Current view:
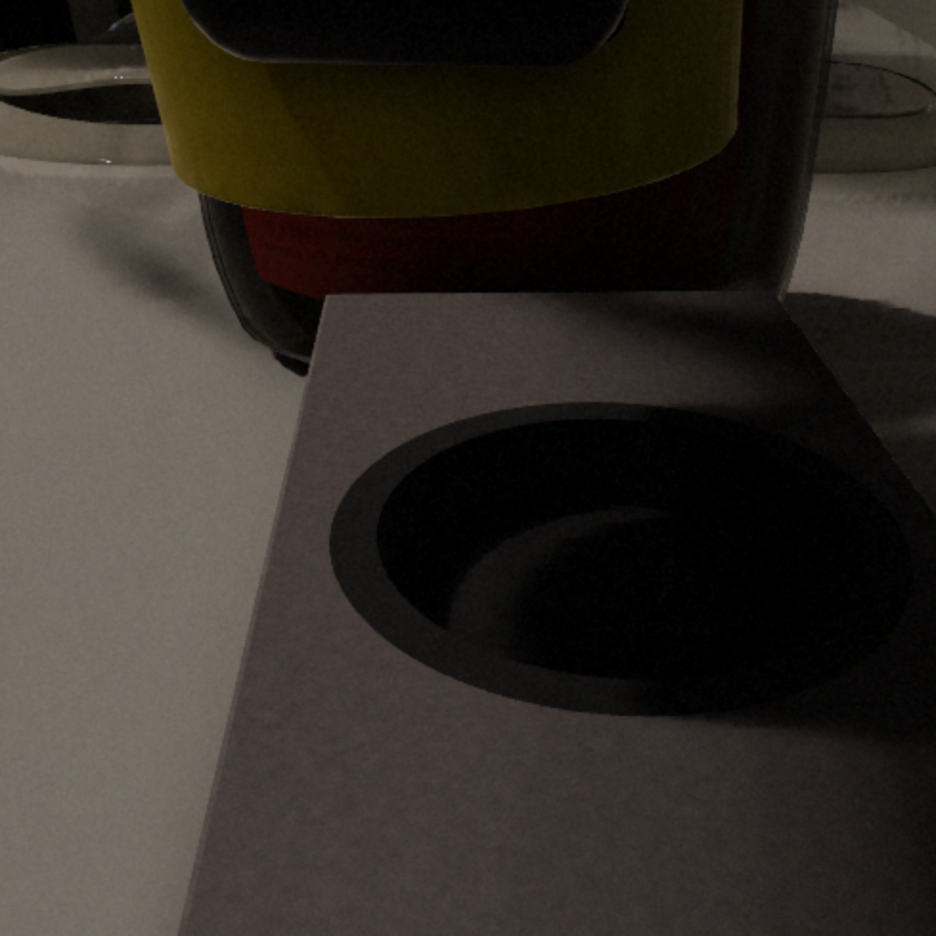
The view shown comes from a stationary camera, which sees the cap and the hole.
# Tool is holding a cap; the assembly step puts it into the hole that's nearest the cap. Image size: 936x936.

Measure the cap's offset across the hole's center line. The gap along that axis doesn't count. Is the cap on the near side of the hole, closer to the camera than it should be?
No
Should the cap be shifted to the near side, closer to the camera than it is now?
Yes
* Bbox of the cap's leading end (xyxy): [174, 80, 736, 220]
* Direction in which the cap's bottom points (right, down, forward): [0.05, 0.74, 0.68]
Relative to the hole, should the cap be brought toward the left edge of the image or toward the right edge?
It should be brought toward the right edge.
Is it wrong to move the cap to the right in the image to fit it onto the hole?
No
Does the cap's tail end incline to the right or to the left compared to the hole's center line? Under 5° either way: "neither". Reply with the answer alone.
neither
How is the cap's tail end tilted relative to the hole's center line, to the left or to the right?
Left
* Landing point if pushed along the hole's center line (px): (466, 509)
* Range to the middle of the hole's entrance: 9.1 cm
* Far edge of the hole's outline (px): (608, 418)
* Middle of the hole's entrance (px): (617, 525)
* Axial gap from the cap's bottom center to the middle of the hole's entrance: 30.4 mm
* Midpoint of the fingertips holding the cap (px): (471, 31)
